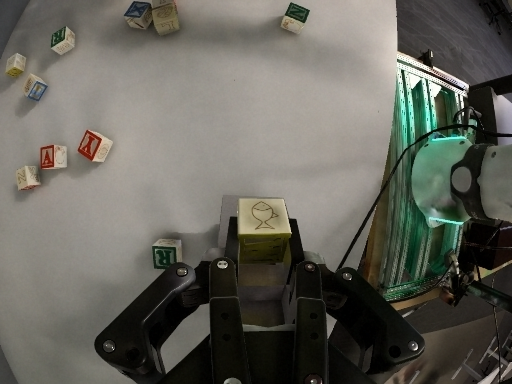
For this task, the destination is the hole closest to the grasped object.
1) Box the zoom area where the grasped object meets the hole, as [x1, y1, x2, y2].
[220, 170, 340, 290]
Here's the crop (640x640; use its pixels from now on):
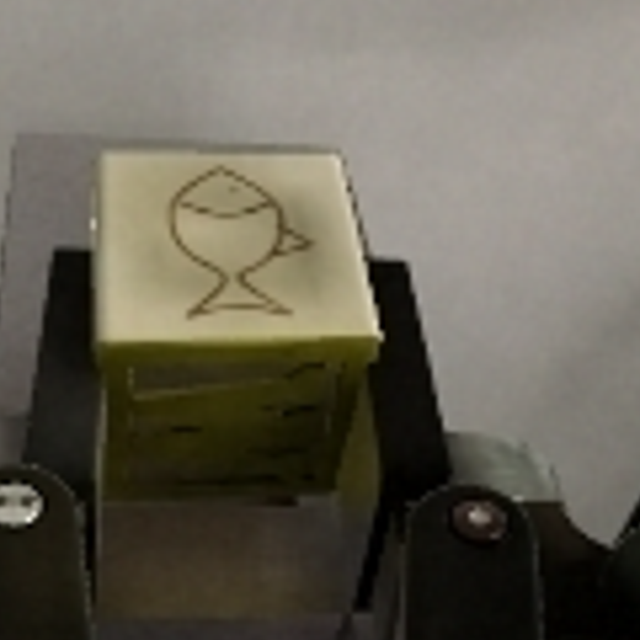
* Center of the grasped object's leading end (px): [209, 403]
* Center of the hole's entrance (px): [204, 420]
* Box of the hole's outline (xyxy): [88, 339, 333, 509]
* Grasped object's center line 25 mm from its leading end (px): [228, 267]
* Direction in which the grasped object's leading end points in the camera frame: [-0.08, 0.78, 0.62]
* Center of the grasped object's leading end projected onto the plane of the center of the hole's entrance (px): [200, 466]
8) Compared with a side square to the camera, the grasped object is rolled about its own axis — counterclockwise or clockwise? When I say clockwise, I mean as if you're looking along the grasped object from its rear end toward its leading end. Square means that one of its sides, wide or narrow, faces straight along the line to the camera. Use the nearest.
Counterclockwise
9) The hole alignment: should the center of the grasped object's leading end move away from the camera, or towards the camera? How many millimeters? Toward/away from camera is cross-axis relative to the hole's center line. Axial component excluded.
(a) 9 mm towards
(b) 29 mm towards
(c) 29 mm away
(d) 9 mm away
d
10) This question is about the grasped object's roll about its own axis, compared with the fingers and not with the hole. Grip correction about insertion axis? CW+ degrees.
+4°
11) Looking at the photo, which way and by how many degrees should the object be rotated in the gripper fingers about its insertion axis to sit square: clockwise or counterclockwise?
clockwise, 4°
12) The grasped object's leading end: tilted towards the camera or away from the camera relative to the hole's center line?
Away
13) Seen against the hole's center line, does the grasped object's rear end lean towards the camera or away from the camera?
Towards
